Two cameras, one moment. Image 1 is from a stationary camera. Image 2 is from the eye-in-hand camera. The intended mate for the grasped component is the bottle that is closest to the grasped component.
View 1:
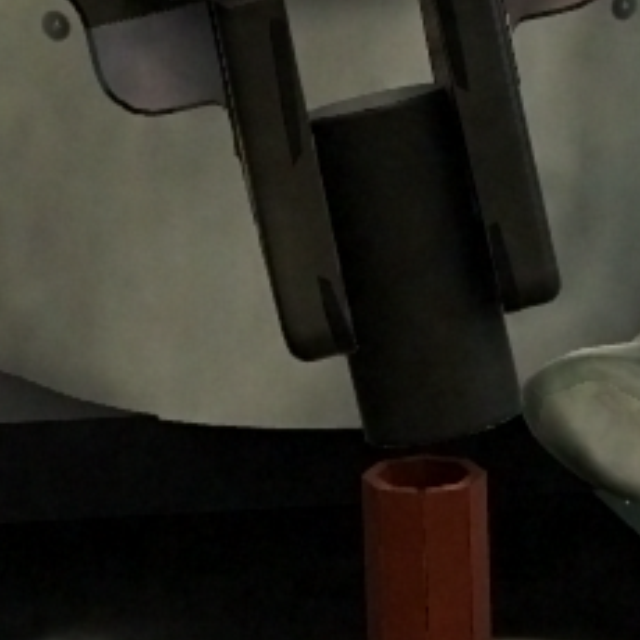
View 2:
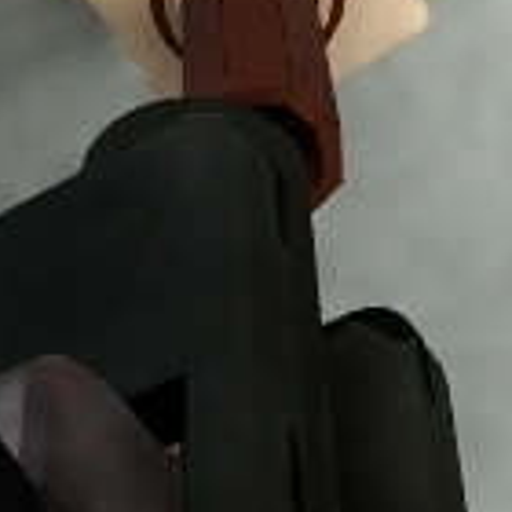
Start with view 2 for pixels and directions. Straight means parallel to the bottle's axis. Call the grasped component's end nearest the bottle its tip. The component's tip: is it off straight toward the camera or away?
Toward, by 12°.

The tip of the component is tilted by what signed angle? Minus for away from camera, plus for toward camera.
+12°

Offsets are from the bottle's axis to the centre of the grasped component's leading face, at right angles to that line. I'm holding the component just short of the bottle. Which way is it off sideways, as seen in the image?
Left.

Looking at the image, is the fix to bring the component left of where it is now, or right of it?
The fix is to bring it right.

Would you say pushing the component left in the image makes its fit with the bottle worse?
Yes
